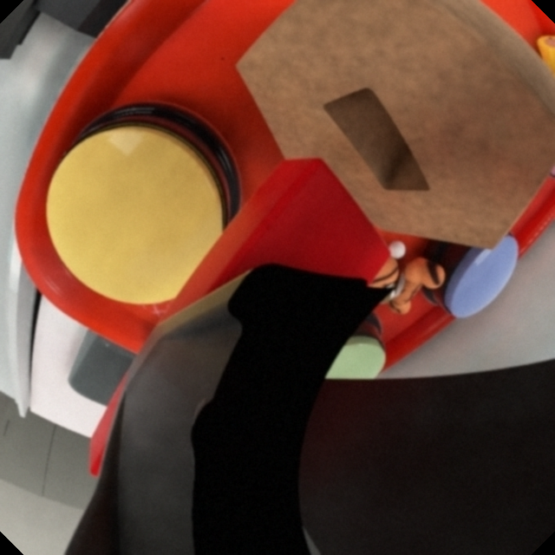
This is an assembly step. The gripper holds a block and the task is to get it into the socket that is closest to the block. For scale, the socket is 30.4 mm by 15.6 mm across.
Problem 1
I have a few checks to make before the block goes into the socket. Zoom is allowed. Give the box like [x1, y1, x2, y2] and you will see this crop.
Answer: [250, 70, 530, 350]
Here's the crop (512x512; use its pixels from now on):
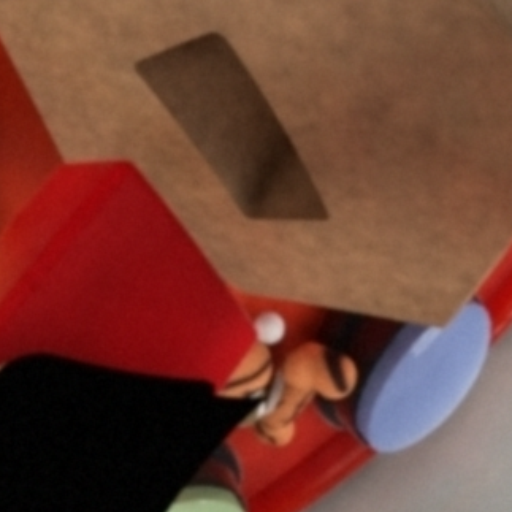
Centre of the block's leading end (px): [171, 247]
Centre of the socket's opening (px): [237, 139]
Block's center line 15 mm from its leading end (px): [90, 350]
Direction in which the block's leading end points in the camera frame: [0.62, -0.79, -0.03]
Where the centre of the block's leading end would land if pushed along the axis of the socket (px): [239, 139]
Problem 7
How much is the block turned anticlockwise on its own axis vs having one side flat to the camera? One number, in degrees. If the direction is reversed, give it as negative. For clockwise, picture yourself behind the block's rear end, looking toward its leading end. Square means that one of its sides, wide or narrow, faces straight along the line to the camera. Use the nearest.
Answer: -35
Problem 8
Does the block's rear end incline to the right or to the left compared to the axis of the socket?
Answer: Left
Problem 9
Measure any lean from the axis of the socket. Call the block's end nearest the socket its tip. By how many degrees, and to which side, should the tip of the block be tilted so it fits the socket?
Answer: 5° to the left
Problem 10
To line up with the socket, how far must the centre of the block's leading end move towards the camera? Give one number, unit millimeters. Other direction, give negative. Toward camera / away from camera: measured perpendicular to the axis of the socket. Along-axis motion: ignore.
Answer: -0.2
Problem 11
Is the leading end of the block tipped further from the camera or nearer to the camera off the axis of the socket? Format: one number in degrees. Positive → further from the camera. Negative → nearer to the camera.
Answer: -6
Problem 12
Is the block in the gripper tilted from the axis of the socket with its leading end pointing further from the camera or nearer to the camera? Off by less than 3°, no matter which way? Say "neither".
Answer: Nearer
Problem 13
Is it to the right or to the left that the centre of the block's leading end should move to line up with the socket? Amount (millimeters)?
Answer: Left, 0.1 mm
